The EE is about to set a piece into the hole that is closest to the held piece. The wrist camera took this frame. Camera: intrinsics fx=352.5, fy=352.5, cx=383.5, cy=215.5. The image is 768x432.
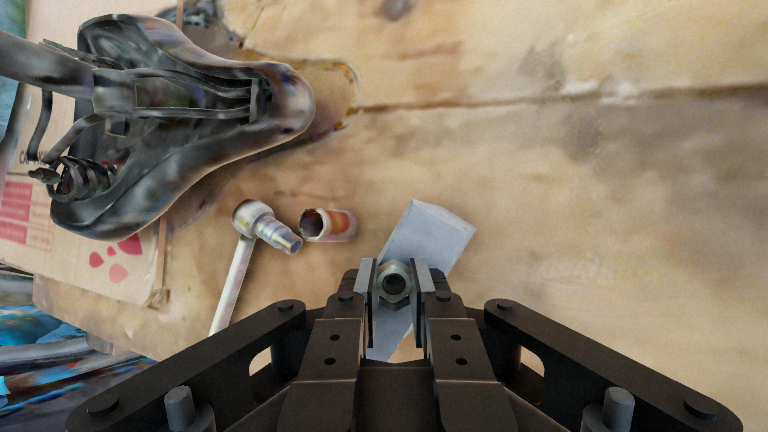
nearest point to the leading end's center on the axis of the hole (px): (394, 298)
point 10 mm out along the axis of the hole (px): (395, 304)
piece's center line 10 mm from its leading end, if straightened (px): (393, 285)
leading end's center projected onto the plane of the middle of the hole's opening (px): (393, 273)
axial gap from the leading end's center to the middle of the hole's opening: 4 mm
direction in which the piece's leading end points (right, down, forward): [0.02, -0.16, 0.99]
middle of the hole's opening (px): (394, 294)

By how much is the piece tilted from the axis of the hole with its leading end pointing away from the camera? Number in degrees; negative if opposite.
3

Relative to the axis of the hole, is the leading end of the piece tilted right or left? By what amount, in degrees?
0°
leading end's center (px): (393, 276)

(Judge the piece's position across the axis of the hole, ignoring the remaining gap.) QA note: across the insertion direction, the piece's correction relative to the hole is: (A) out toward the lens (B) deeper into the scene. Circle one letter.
B
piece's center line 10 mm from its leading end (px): (393, 284)
